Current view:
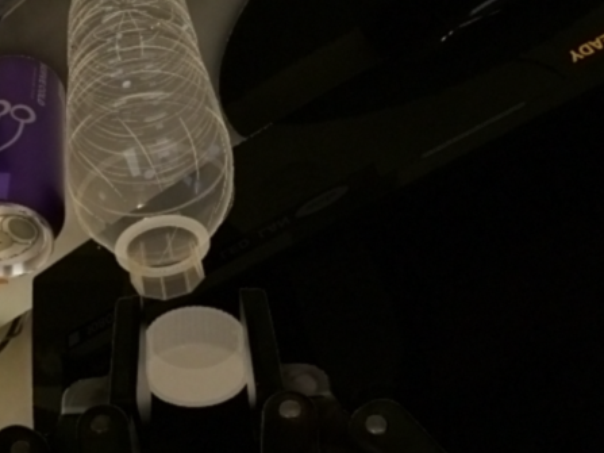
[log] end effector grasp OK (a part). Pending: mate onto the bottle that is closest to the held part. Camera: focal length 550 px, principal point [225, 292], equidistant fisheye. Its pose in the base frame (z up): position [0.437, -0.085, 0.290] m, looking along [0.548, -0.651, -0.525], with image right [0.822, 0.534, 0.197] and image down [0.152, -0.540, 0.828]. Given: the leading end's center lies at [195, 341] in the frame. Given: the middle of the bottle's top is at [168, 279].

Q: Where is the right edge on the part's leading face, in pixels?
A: [246, 336]
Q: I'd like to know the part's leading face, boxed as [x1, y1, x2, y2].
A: [144, 305, 246, 372]
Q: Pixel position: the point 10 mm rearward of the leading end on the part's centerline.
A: [196, 368]
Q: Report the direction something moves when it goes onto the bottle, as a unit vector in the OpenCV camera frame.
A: [-0.20, -0.83, 0.52]
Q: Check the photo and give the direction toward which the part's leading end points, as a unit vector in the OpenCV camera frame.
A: [-0.07, -0.69, 0.72]
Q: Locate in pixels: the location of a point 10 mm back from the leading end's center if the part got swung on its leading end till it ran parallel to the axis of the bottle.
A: [201, 372]
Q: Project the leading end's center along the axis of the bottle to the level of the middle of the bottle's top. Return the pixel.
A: [180, 265]
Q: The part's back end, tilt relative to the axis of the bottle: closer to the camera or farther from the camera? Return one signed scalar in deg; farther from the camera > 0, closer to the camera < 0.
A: -13.8
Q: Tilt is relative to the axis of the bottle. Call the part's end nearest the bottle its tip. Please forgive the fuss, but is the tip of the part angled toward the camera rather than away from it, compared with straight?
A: No
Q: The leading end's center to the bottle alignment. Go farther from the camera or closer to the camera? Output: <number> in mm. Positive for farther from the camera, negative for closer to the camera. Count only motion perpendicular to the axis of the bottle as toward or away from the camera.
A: 6.5
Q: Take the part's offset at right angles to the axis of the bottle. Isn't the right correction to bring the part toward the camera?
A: No
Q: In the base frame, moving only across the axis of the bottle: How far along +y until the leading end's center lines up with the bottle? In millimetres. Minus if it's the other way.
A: -8.0
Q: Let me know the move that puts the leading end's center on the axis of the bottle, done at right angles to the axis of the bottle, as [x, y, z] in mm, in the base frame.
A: [-0.1, -8.0, 0.0]
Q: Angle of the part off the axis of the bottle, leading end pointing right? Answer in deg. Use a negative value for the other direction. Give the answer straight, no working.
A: 6.7
